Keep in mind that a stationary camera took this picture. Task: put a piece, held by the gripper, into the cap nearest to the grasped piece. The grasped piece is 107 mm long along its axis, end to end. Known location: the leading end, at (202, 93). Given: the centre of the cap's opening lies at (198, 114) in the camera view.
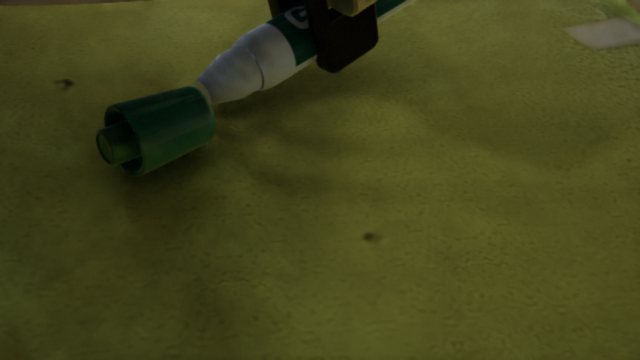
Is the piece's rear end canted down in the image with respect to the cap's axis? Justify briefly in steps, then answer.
Leading end at (202, 93)
30 mm back along its center line: (282, 47)
If it were straight, that would be at (281, 65)
The difference has a component of 16.8 px up in the image
At about 3.27 px/mm, that's 16.8 / 3.27 = 5.1 mm
Its rear end leans asin(5.1 / 30) = 10° that way, so its leading end points down in the image
Final answer: no
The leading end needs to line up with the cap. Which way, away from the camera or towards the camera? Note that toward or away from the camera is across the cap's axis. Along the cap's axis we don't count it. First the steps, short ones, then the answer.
Leading end at (202, 93), cap at (198, 114)
Gap along the axis ≈ 8.7 mm
Pushed straight in, it lands at (177, 101)
Its miss has a component of 15.4 px away from the camera
Scale that way ≈ 1.71 px/mm
Offset = 15.4 / 1.71 = 9.0 mm
Final answer: towards
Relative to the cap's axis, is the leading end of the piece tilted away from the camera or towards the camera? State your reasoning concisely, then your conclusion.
Leading end at (202, 93)
30 mm back along its center line: (282, 47)
If it were straight, that would be at (281, 65)
The difference has a component of 8.3 px towards the camera
At about 1.92 px/mm, that's 8.3 / 1.92 = 4.3 mm
Its rear end leans asin(4.3 / 30) = 8° that way, so its leading end points away from the camera
Final answer: away
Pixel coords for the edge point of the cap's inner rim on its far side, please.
(186, 118)
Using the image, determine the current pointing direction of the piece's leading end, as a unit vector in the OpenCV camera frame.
[-0.74, 0.52, -0.43]
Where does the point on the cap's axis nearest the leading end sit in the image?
(224, 104)
